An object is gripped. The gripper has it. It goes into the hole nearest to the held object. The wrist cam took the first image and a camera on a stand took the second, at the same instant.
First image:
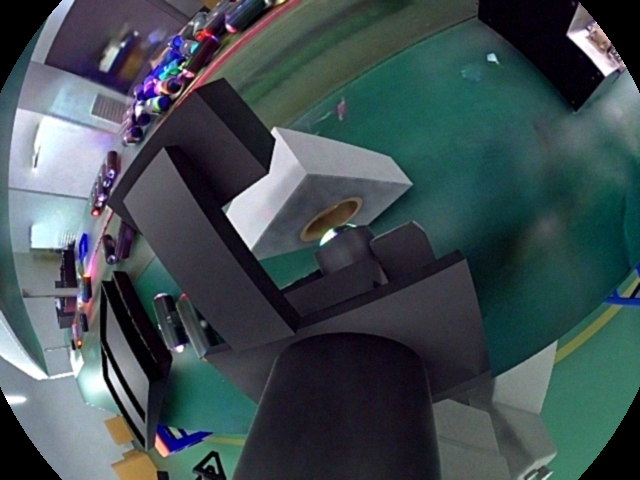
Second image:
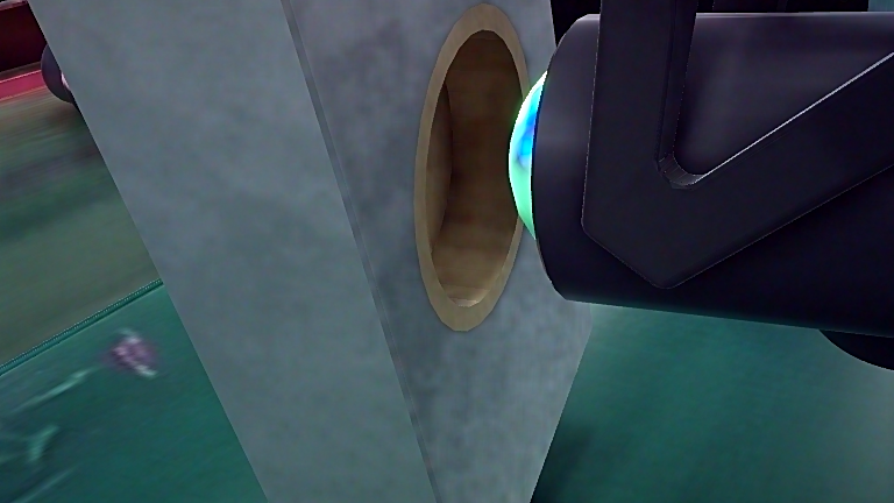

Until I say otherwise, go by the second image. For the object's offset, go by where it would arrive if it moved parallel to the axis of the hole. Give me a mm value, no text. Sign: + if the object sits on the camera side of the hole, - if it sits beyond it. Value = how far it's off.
2.2
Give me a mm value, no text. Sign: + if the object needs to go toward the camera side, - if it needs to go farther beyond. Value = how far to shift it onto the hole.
-2.2
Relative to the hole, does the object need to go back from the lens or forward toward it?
Back from the lens, 2.2 mm.
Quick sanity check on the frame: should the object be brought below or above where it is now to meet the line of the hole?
Below
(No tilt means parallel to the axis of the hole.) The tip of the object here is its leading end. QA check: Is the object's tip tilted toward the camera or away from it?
The tip is tilted 4° away from the camera.
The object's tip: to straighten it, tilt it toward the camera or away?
Toward, by 4°.
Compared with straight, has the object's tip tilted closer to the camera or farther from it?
Farther from the camera.
